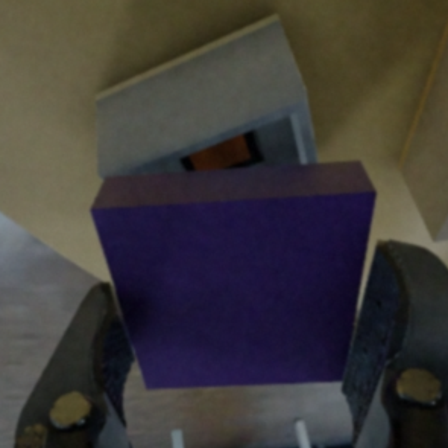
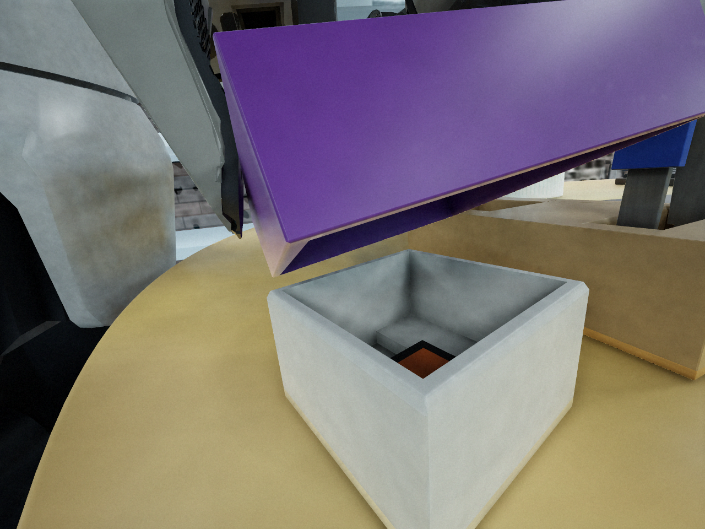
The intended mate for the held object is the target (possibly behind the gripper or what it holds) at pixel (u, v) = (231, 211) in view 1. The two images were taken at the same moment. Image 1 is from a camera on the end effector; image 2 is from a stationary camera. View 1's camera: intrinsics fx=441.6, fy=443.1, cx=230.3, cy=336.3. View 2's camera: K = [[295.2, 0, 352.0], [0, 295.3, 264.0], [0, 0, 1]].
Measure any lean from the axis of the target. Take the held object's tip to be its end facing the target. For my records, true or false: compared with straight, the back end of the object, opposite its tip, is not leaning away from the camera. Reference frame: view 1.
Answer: True

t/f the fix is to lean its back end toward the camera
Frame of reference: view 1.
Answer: false

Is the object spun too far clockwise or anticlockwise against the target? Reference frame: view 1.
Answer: clockwise

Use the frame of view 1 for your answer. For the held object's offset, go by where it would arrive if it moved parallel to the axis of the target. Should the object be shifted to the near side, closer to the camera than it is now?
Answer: Yes

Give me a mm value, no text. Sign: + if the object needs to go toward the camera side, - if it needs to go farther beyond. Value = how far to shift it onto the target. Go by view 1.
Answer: 7.4

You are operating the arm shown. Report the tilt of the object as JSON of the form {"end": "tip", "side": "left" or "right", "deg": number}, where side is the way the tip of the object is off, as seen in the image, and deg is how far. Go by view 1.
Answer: {"end": "tip", "side": "right", "deg": 6.3}

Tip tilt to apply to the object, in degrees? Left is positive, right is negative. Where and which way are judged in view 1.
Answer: +6.3°

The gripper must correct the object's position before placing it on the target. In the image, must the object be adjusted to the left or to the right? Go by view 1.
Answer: To the right

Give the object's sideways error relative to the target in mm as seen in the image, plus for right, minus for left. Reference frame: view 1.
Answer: -1.9 mm

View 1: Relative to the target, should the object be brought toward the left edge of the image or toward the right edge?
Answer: It should be brought toward the right edge.
